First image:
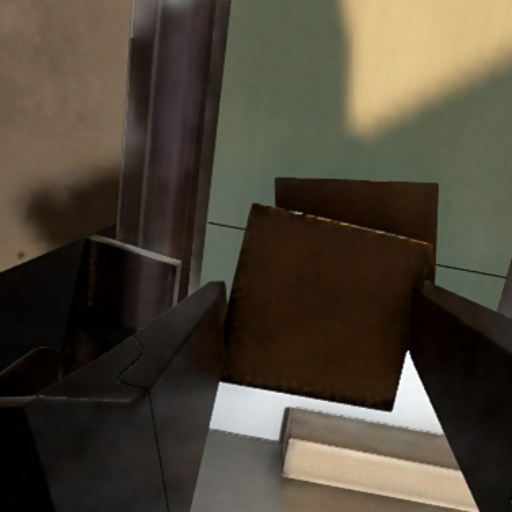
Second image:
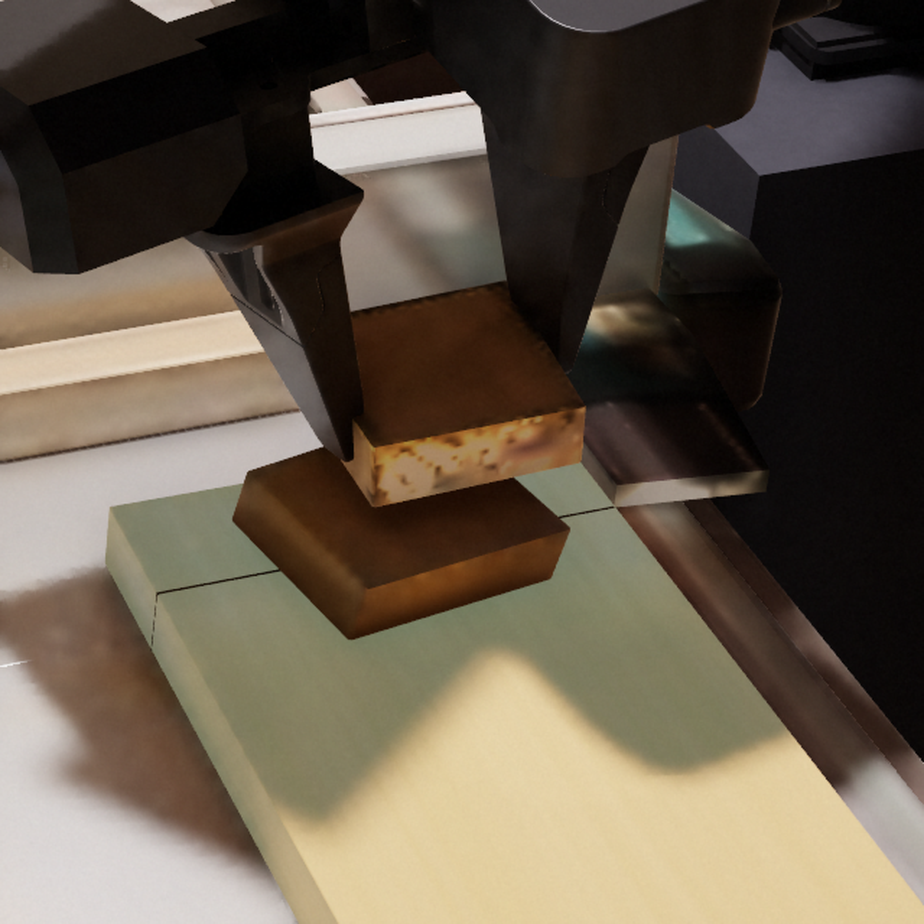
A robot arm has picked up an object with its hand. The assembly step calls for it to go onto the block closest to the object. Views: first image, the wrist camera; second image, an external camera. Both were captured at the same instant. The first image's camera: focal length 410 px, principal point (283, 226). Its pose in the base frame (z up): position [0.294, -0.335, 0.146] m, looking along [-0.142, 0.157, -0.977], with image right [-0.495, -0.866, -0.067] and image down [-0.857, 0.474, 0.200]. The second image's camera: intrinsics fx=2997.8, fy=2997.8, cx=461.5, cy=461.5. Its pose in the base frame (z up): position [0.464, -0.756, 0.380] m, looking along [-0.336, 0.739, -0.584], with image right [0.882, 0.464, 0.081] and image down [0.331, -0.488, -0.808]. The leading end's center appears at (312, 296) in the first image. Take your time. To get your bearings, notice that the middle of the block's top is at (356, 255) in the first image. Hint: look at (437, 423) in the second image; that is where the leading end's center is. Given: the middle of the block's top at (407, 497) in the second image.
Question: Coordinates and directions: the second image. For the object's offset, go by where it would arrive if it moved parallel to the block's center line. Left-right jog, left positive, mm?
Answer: 4.4 mm

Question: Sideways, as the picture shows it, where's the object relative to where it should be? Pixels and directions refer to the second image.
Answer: Too far right

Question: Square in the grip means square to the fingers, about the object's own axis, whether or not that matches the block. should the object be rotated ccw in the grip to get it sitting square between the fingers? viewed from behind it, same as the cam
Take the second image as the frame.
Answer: yes

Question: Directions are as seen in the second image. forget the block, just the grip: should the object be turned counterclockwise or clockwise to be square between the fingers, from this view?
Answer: counterclockwise

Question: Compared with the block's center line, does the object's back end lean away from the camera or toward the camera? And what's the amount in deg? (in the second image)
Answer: Toward, 1.2°

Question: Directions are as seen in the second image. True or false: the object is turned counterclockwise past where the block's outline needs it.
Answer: False

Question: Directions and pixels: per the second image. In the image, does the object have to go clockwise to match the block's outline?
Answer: No.

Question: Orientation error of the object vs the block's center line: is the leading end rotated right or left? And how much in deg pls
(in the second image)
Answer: Right, 3.8°

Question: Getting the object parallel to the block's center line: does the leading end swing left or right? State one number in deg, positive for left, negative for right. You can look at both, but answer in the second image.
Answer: 3.8

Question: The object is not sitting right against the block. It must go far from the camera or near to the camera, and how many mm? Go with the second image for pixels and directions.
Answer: Near to the camera, by 15.4 mm.
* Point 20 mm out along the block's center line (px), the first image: (364, 277)
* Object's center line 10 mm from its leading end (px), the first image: (315, 311)
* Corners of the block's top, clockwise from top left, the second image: (243, 468), (438, 404), (573, 526), (373, 599)
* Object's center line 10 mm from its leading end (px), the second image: (437, 382)
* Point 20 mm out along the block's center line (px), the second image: (415, 414)
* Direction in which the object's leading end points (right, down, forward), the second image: [-0.01, 0.80, 0.60]
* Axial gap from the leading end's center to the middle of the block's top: 7.5 mm
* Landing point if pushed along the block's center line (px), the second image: (434, 454)
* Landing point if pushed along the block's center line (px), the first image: (312, 287)

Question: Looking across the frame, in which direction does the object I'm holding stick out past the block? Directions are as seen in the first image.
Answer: To the left.

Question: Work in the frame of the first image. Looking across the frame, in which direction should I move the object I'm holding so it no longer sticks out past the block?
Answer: To the right.

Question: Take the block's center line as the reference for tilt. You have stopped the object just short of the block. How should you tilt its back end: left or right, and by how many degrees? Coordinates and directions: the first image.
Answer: Left, 3.5°
